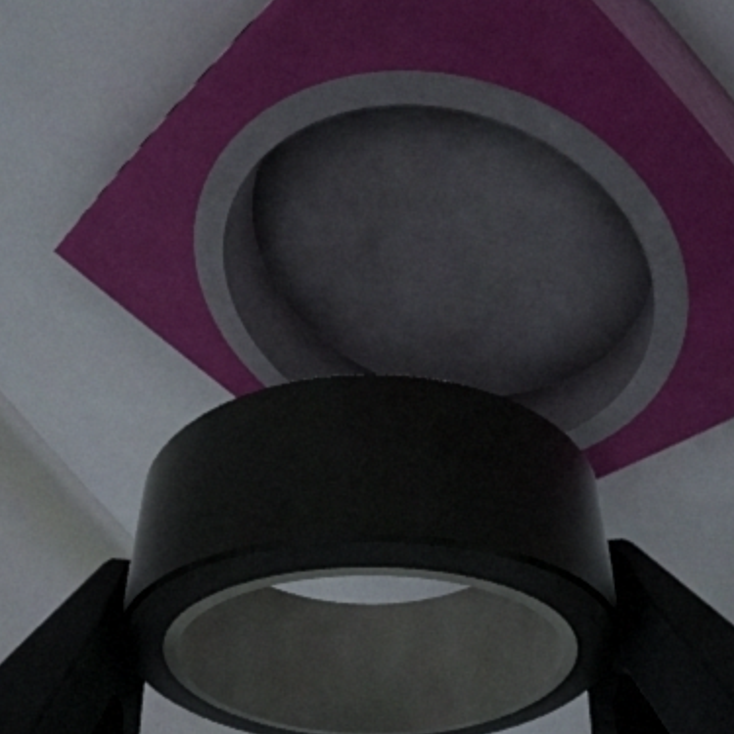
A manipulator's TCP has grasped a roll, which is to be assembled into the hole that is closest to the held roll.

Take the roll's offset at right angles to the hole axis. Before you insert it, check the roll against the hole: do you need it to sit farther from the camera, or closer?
Closer

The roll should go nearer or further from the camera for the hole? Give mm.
Nearer, 12 mm.

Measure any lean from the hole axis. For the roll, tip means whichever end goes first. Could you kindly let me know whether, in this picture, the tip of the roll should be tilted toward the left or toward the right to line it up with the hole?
The tip should be tilted toward the right.
